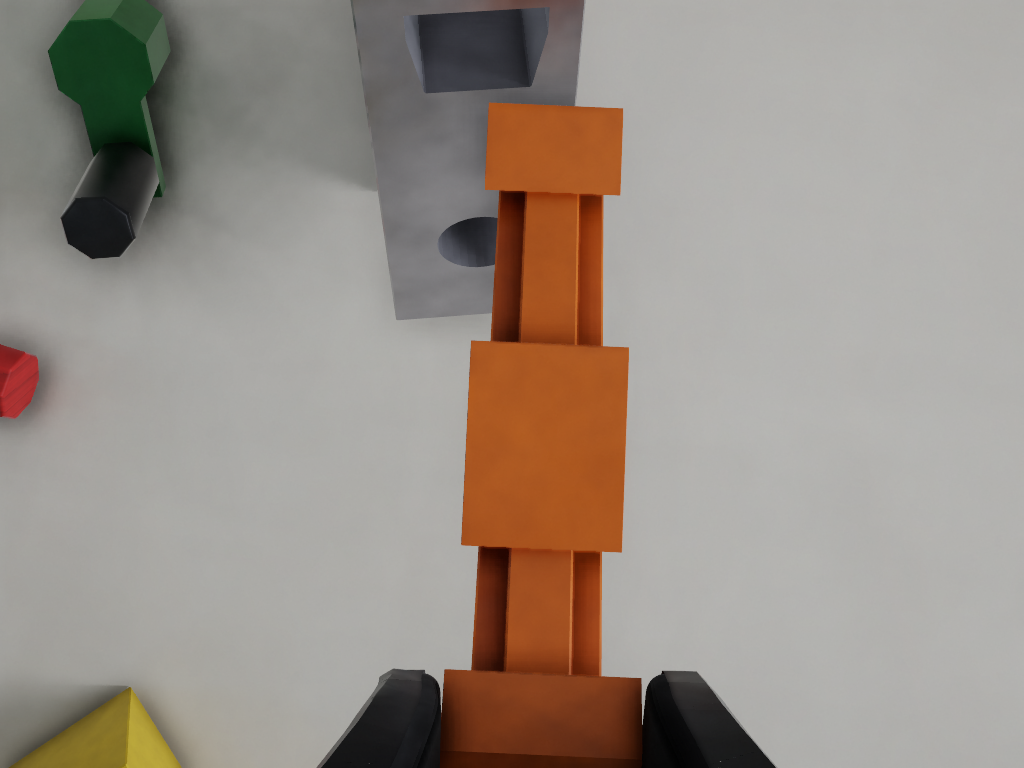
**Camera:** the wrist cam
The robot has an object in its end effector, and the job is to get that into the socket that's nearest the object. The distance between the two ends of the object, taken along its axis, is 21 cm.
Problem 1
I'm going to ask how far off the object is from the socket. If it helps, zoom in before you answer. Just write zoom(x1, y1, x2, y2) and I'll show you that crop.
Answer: zoom(210, 0, 800, 590)
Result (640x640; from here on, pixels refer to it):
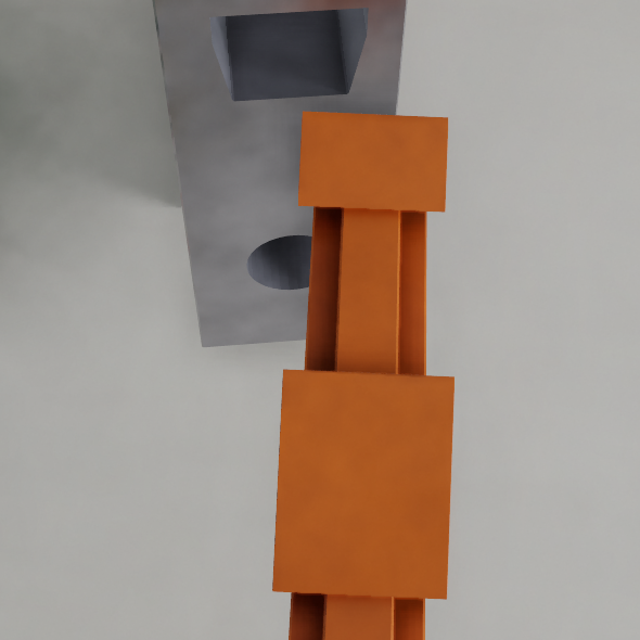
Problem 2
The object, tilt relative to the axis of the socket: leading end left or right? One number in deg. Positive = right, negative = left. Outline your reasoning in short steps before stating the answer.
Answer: Leading end at (372, 150)
50 mm back along its center line: (362, 465)
If it were straight, that would be at (418, 465)
The difference has a component of 55.7 px left
At about 8.11 px/mm, that's 55.7 / 8.11 = 6.9 mm
Its rear end leans asin(6.9 / 50) = 8° that way, so its leading end points right
=> +8
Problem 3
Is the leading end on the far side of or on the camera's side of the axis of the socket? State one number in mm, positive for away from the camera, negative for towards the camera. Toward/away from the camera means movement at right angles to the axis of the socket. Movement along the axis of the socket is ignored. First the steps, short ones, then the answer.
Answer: Leading end at (372, 150), socket at (290, 56)
Gap along the axis ≈ 12.6 mm
Pushed straight in, it lands at (362, 83)
Its miss has a component of 36.6 px away from the camera
Scale that way ≈ 4.92 px/mm
Offset = 36.6 / 4.92 = 7.4 mm
=> +7.4
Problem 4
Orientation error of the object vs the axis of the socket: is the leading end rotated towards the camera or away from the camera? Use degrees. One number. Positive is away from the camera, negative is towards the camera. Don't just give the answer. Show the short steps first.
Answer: If it were straight, the object would be seen about 50° from end-on
It's seen about 50° from end-on
Its rear end leans 50 - 50 = 0°
=> 0
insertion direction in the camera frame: [-0.10, -0.88, 0.47]
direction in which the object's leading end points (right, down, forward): [0.04, -0.88, 0.47]
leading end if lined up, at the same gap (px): (297, 125)
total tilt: 8 deg
